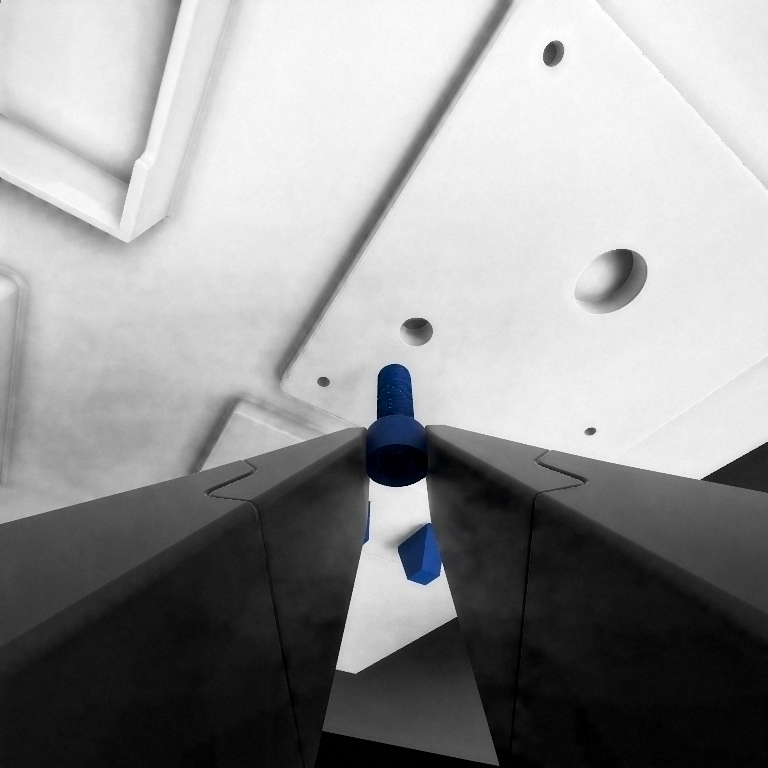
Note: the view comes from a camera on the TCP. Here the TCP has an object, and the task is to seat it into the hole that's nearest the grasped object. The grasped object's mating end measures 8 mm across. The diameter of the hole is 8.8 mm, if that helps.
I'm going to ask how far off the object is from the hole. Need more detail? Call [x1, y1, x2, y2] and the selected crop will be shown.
[280, 260, 520, 500]
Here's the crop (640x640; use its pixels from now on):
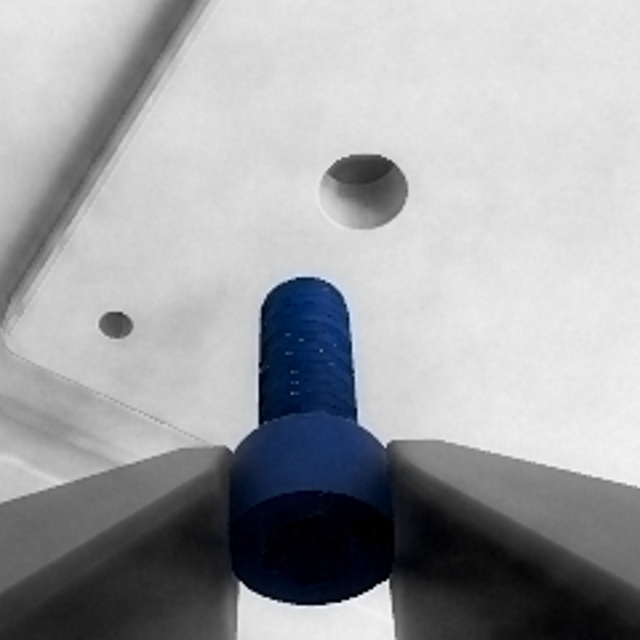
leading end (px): (304, 313)
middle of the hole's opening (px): (362, 193)
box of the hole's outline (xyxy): [318, 154, 406, 230]
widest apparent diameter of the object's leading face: 89 px
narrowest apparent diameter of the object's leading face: 70 px
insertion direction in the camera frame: [0.01, -0.62, 0.78]
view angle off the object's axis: 37°
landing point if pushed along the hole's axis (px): (302, 212)
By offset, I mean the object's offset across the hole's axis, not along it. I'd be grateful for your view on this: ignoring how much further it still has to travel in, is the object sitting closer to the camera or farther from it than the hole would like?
farther
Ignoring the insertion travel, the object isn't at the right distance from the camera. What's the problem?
It's too far from the camera.
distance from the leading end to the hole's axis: 6.5 mm
